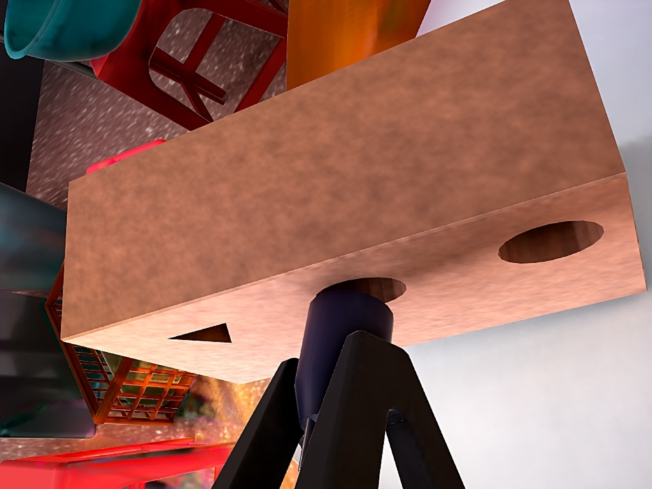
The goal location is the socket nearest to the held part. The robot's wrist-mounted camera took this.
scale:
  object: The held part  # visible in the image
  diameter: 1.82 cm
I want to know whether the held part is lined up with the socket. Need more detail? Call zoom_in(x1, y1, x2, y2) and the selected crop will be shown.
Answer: zoom_in(240, 210, 430, 400)
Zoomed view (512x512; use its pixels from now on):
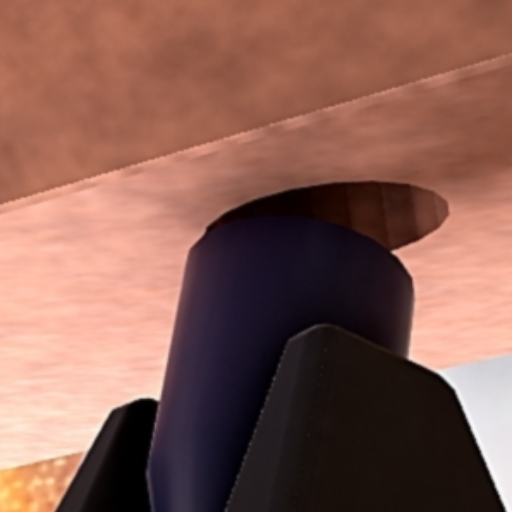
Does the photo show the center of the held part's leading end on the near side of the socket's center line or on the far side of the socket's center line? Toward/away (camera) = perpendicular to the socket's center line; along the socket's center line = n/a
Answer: near side
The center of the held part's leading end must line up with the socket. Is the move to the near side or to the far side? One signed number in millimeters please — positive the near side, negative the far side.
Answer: -2.4
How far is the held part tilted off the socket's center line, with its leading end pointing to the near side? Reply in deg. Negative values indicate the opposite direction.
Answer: -17.1
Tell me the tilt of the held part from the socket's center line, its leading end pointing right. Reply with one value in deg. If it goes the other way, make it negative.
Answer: 13.2
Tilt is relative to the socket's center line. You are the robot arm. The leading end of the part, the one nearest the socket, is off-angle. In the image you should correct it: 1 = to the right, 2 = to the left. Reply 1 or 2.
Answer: 2
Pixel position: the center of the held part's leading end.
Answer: [298, 284]
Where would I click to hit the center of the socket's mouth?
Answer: [326, 227]
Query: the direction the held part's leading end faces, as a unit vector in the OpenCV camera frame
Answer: [0.15, -0.77, 0.63]
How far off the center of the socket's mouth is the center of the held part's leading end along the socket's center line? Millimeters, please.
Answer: 5.2 mm
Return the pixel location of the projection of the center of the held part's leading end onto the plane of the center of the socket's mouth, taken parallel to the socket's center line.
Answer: [290, 221]
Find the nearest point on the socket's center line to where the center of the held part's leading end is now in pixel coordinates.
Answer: [334, 288]
